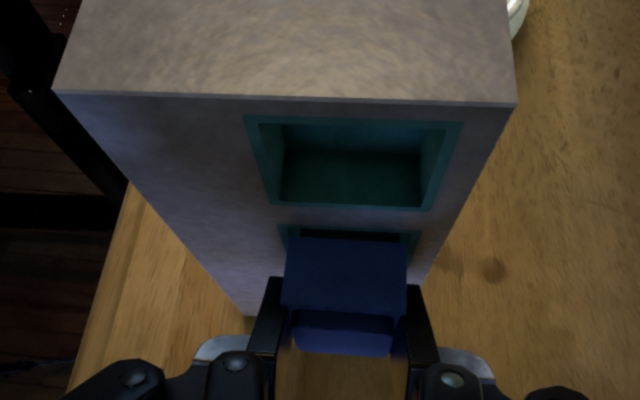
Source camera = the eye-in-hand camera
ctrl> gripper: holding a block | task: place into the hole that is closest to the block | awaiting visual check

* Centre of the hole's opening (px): (348, 251)

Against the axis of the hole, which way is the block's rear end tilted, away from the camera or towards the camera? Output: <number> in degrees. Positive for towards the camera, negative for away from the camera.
5

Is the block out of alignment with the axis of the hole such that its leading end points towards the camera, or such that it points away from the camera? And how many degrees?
Away, 5°

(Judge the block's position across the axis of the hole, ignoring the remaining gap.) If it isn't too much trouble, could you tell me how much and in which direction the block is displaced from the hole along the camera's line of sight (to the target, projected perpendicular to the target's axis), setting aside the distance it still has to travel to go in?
2 mm away from the camera

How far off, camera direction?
2 mm too far from the camera.
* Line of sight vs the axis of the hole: 71°
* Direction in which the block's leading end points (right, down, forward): [0.09, -0.87, 0.49]
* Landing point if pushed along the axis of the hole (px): (347, 252)

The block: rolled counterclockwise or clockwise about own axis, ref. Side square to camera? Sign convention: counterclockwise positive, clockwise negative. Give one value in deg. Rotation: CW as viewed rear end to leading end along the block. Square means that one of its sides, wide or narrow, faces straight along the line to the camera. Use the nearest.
2
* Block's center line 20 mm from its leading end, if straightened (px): (344, 331)

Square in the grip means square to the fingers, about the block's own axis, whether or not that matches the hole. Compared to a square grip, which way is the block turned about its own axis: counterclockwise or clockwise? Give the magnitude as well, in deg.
Counterclockwise, 2°
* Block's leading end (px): (347, 261)
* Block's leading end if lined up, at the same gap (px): (347, 260)
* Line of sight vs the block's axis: 67°

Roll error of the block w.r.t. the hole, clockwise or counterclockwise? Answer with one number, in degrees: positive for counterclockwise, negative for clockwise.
1

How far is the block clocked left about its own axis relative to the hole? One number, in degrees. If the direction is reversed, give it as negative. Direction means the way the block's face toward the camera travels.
1
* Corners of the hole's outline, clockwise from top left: (286, 227), (412, 233), (399, 270), (297, 265)

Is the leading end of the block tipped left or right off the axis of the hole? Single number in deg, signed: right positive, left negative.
1
